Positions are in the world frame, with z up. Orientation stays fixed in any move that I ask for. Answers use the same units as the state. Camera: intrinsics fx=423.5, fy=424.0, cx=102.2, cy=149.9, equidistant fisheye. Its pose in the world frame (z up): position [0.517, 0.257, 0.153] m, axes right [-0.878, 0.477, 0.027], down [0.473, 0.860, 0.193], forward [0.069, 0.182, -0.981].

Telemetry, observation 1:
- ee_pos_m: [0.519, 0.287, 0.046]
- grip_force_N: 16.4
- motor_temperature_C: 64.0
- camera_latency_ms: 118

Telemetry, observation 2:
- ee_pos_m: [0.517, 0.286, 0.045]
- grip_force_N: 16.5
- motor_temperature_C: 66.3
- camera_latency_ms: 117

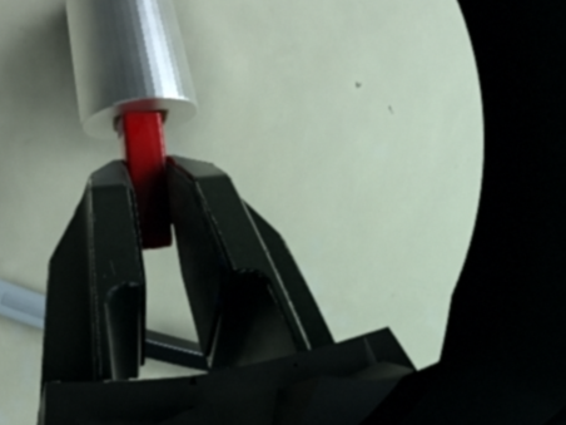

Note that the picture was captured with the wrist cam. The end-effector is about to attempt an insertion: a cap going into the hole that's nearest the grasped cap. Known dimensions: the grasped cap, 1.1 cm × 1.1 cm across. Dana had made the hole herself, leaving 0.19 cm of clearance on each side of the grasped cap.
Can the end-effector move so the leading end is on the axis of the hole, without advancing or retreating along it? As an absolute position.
[0.517, 0.288, 0.041]
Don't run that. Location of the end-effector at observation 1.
[0.519, 0.287, 0.046]
